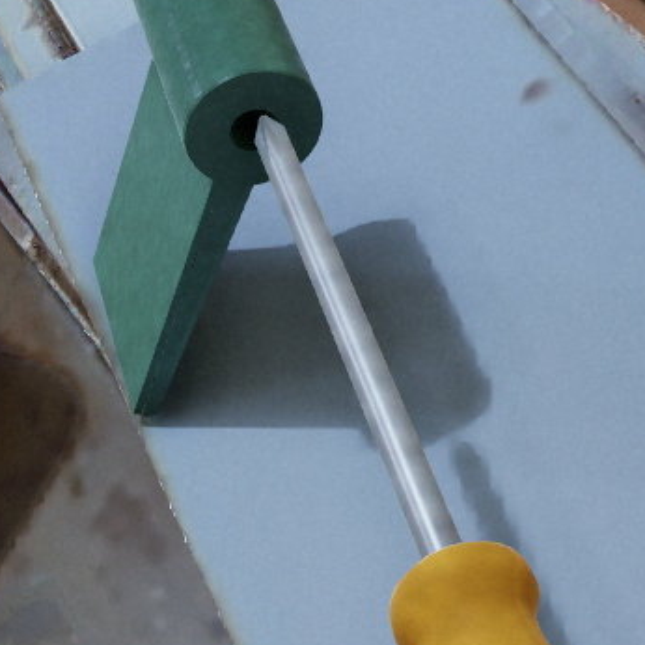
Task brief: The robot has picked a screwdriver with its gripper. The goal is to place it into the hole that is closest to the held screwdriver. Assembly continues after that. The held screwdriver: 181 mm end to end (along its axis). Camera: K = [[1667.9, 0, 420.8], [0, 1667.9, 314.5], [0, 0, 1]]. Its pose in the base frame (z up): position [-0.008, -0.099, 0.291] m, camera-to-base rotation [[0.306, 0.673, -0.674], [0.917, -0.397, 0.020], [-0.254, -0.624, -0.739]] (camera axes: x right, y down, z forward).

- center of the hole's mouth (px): (254, 130)
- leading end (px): (261, 116)
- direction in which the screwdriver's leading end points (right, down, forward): [-0.31, -0.66, 0.68]
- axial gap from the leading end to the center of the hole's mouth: 3 mm
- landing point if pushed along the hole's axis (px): (256, 102)
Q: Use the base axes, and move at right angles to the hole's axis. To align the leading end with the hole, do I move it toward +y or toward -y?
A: -y
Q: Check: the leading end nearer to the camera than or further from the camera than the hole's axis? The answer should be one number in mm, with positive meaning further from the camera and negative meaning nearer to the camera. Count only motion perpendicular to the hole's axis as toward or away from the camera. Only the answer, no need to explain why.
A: -5
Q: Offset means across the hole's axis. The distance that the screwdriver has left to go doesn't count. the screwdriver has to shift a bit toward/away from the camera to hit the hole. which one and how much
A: away, 5 mm
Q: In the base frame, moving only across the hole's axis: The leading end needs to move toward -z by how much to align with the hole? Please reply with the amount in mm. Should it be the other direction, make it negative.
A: 5
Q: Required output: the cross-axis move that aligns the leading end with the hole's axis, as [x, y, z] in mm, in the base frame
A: [0.0, -2.0, -4.8]
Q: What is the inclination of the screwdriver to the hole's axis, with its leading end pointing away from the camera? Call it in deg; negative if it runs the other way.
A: 1
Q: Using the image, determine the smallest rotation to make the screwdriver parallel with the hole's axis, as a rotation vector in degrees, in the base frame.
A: [0, 1, 0]
